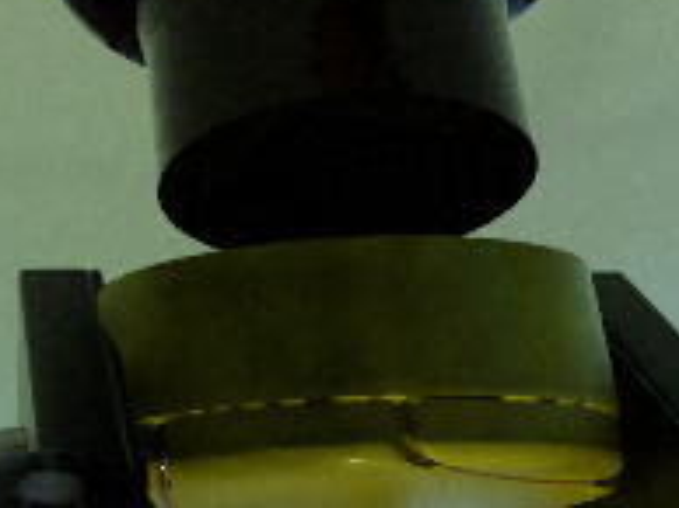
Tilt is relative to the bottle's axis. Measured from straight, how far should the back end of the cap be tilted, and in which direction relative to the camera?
13°, toward the camera
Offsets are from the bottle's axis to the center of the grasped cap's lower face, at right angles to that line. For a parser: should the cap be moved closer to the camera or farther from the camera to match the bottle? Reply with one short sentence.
It should be moved farther from the camera.
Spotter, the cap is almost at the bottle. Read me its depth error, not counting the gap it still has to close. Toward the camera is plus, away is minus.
+2 mm
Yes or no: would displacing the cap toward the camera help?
No
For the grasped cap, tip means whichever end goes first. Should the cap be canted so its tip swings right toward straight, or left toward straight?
Left
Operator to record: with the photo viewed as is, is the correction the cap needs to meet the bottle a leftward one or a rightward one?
Rightward
